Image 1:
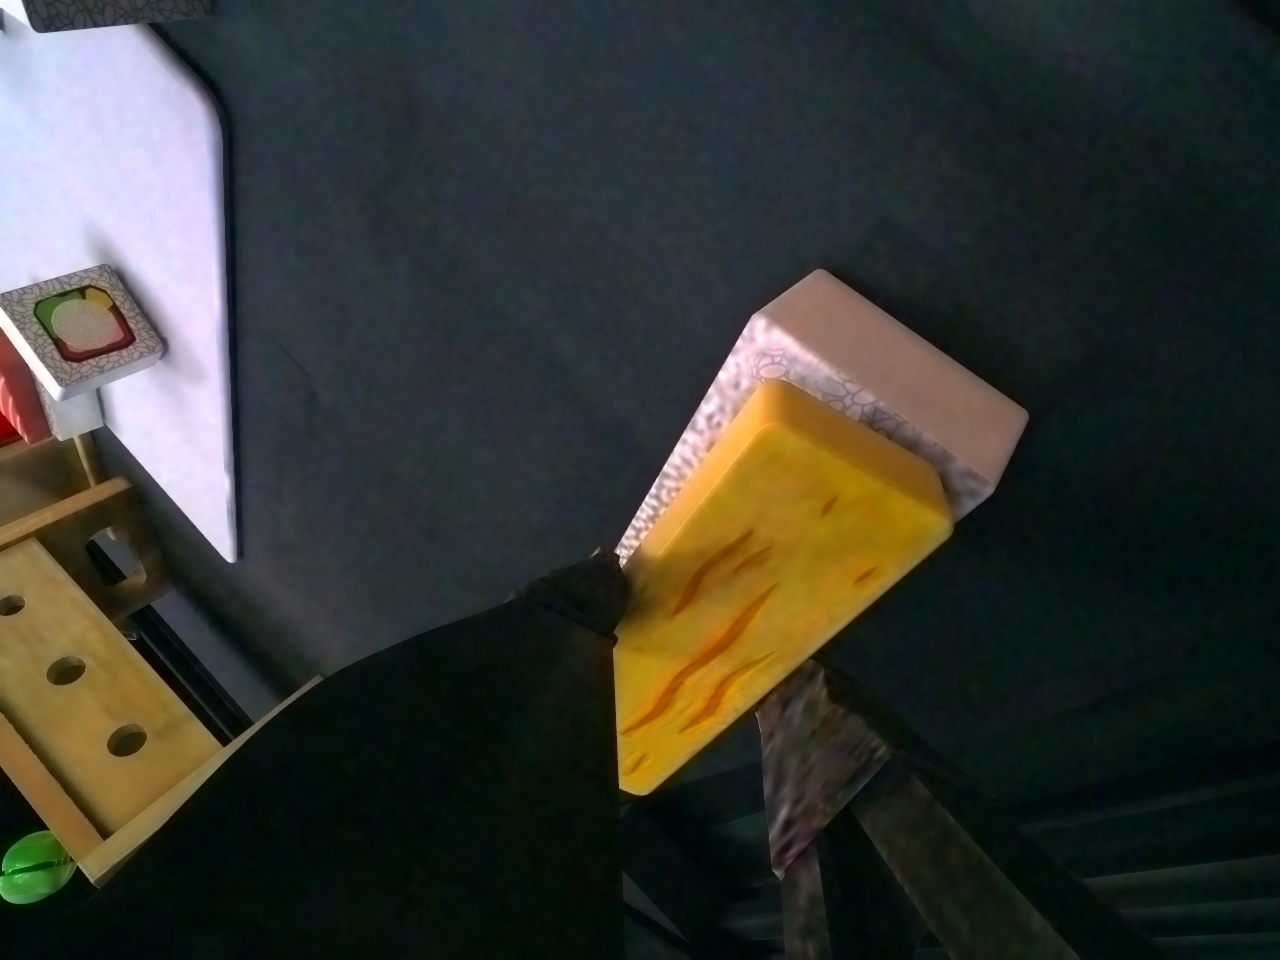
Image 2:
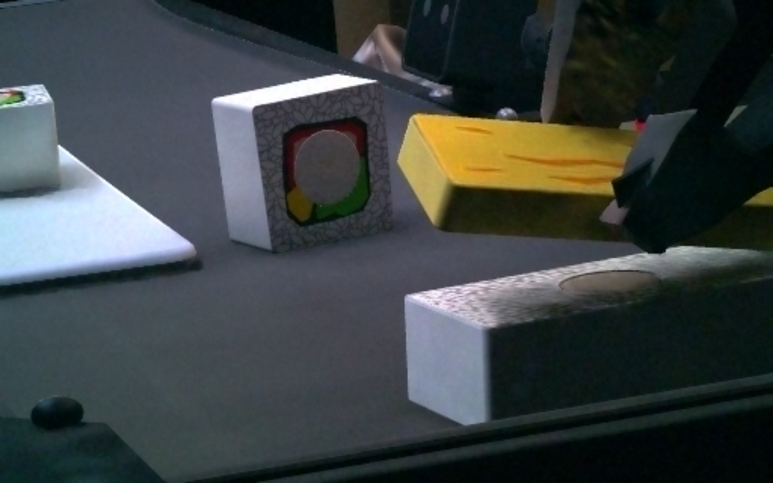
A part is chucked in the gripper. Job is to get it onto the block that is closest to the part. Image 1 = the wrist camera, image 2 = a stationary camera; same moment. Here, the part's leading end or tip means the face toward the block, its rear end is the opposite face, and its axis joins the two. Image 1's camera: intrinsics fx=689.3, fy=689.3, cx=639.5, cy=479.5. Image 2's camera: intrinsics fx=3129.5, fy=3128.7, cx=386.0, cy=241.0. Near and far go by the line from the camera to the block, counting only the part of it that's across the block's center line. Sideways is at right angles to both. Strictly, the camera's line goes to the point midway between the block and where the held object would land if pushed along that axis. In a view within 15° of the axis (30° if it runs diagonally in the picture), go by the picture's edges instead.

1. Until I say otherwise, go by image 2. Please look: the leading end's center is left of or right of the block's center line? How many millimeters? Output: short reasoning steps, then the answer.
Leading end at (596, 207), block at (608, 281)
Gap along the axis ≈ 14.7 mm
Pushed straight on, it lands at (602, 282)
Its miss has a component of 6.8 px left
Scale that way ≈ 5.25 px/mm
Offset = 6.8 / 5.25 = 1.3 mm
=> 1.3 mm left
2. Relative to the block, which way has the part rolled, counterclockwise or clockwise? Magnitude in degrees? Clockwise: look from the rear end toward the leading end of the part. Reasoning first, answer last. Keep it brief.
Across its leading end, its midline runs from (413, 195) to (770, 218)
Matched to the block, that would run from (418, 203) to (764, 211)
So it's rolled about 4° clockwise
=> 4° clockwise
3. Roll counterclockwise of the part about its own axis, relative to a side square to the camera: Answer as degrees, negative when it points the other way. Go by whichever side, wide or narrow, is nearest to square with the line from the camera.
30
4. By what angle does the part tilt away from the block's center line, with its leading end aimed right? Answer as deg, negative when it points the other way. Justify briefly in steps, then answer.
Leading end at (596, 207)
10 mm back along its center line: (611, 162)
If it were straight, that would be at (592, 155)
The difference has a component of 18.4 px right
At about 5.31 px/mm, that's 18.4 / 5.31 = 3.5 mm
Its rear end leans asin(3.5 / 10) = 20° that way, so its leading end points left
=> -20
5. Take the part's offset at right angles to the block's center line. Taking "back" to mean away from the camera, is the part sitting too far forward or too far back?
too far forward
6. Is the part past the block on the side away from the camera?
No
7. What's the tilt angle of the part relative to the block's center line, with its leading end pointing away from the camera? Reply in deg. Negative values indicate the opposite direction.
18
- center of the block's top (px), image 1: (747, 542)
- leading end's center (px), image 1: (696, 602)
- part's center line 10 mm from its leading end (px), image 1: (690, 656)
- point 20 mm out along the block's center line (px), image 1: (680, 618)
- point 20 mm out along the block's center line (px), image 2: (601, 178)
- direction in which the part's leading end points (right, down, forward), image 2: [-0.25, 0.83, 0.49]
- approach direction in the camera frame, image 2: [0.08, 0.98, 0.20]
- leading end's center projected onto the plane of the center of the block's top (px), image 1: (744, 548)
